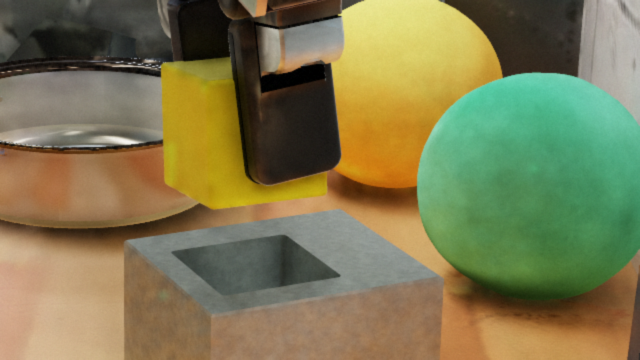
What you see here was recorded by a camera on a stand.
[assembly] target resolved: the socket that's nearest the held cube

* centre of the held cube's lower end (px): (244, 190)
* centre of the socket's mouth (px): (254, 263)
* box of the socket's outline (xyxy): [169, 234, 342, 296]
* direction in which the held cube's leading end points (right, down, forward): [0.01, 0.97, 0.22]
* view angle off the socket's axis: 69°
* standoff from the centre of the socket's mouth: 18 mm
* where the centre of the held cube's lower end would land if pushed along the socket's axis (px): (243, 264)
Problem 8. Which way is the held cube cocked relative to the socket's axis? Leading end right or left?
right
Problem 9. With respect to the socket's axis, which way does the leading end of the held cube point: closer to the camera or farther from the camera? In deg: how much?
closer, 6°
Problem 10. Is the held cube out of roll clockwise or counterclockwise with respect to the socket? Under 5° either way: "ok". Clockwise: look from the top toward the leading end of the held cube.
ok
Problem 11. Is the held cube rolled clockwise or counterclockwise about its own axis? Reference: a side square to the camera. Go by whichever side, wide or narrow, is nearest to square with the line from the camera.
counterclockwise
